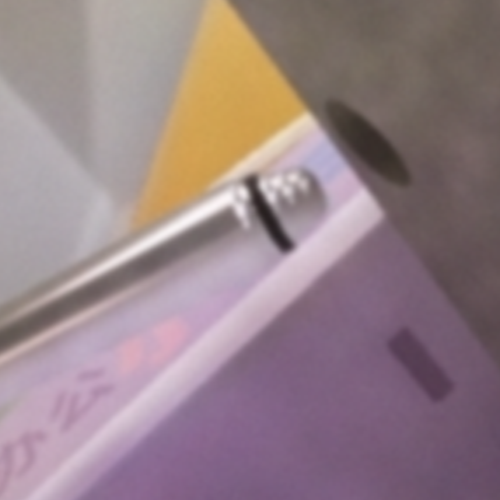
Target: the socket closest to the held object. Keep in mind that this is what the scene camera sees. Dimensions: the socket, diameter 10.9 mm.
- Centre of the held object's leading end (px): (320, 185)
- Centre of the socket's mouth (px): (366, 143)
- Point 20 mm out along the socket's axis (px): (205, 290)
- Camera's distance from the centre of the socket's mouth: 9.7 cm
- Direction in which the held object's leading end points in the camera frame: [0.82, -0.45, -0.35]
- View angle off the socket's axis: 75.0°
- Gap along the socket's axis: 5.3 mm
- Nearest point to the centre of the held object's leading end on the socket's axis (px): (323, 182)
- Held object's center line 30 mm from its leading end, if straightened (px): (87, 397)
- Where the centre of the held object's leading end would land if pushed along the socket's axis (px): (362, 147)
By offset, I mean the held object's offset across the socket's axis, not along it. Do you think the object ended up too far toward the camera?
No
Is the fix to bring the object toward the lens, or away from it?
Toward the lens, 2.1 mm.
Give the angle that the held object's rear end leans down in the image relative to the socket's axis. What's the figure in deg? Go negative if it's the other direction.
-14.7
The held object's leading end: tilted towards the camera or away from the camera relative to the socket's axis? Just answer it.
Towards
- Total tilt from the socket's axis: 21.1°
